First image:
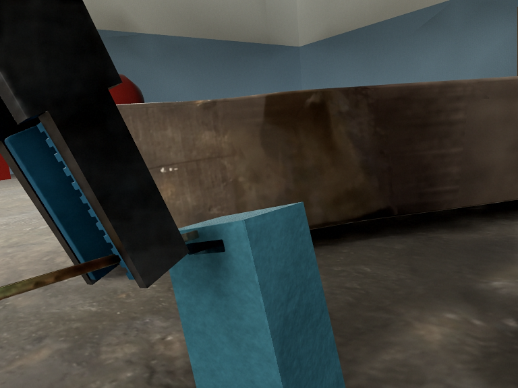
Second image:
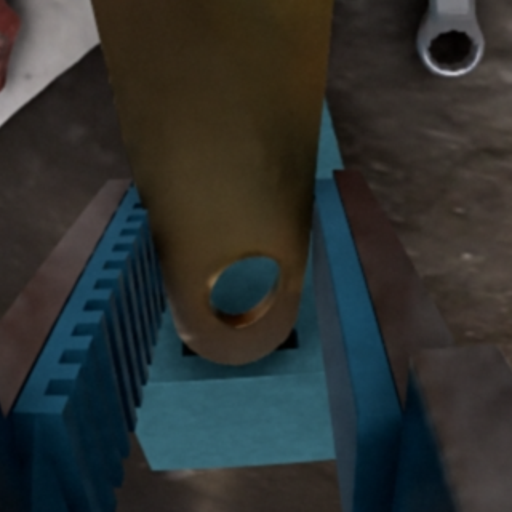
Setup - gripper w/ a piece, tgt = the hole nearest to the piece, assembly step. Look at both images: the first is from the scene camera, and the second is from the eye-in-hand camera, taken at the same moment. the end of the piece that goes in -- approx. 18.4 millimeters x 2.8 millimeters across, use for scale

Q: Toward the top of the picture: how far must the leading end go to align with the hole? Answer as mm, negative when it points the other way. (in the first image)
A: -5.3
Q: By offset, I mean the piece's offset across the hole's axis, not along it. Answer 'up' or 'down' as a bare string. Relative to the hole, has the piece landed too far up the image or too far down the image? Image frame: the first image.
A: up
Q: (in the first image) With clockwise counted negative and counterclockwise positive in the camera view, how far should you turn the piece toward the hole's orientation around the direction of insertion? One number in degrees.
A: -6°
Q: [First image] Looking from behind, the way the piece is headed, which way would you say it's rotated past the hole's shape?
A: Counterclockwise.
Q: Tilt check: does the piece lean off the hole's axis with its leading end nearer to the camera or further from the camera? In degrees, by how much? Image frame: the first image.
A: 1° nearer
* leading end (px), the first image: [195, 234]
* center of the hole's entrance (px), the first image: [204, 247]
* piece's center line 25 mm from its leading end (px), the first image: [131, 254]
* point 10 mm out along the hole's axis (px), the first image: [182, 255]
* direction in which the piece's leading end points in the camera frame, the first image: [0.66, -0.16, 0.74]
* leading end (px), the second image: [240, 358]
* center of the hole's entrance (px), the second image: [239, 342]
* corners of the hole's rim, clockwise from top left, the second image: [182, 336], [296, 328], [298, 348], [181, 356]
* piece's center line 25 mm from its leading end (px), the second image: [229, 250]
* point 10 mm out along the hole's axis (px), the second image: [235, 305]
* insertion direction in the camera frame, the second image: [0.05, 0.71, 0.70]
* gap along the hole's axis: 2.6 mm
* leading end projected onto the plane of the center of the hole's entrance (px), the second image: [241, 367]
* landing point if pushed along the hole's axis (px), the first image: [201, 233]
